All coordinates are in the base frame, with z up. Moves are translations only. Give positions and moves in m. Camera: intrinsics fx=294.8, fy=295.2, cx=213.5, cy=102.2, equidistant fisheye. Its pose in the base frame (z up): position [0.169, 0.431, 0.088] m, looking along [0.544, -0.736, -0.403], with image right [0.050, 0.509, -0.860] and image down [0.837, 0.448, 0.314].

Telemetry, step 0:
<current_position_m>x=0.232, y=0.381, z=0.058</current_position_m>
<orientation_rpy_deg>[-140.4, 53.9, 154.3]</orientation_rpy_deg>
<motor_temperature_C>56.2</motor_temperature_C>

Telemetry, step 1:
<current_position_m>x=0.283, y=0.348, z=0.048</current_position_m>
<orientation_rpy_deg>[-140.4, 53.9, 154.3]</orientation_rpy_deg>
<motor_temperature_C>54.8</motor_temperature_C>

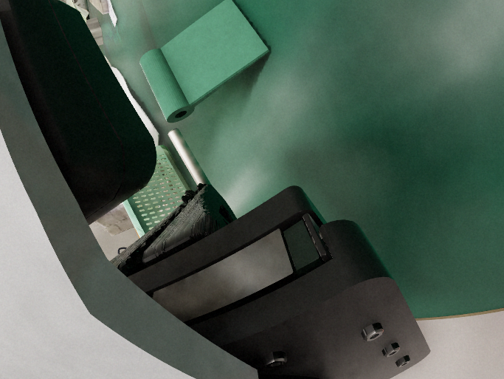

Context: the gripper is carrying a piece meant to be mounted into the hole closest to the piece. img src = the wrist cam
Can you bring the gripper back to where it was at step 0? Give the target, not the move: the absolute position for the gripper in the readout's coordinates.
x=0.232, y=0.381, z=0.058
